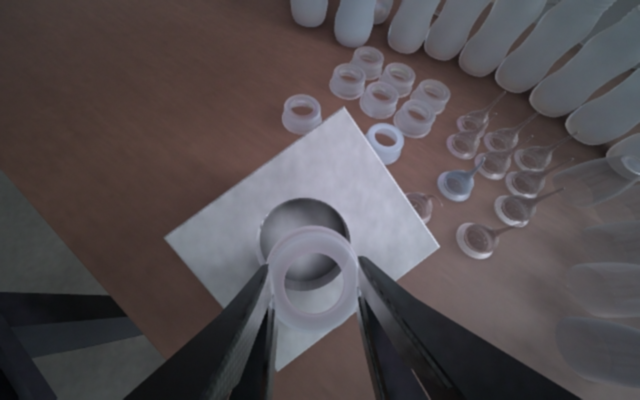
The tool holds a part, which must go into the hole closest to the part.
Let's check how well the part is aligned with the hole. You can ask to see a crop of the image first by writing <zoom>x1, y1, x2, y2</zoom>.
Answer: <zoom>230, 190, 440, 400</zoom>
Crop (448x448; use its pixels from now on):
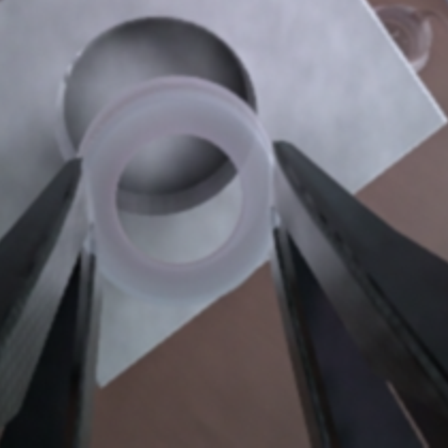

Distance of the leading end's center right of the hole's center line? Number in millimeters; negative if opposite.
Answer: 2.7

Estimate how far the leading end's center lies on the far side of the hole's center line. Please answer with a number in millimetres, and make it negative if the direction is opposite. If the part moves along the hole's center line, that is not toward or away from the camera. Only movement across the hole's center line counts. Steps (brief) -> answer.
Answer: Leading end at (176, 175), hole at (157, 117)
Gap along the axis ≈ 4.9 mm
Pushed straight in, it lands at (175, 167)
Its miss has a component of 52.0 px away from the camera
Scale that way ≈ 4.23 px/mm
Offset = 52.0 / 4.23 = 12.3 mm
=> 12.3

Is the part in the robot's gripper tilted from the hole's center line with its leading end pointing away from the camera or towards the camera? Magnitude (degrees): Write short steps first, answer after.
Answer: Leading end at (176, 175)
10 mm back along its center line: (178, 187)
If it were straight, that would be at (179, 195)
The difference has a component of 7.1 px towards the camera
At about 4.81 px/mm, that's 7.1 / 4.81 = 1.5 mm
Its back end leans asin(1.5 / 10) = 9° that way, so its leading end points away from the camera
=> 9° away

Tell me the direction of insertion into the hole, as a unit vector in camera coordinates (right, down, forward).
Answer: [-0.09, -0.07, 0.99]

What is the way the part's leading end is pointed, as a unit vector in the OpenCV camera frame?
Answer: [-0.06, 0.08, 0.99]

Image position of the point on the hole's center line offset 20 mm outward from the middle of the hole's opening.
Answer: (159, 145)
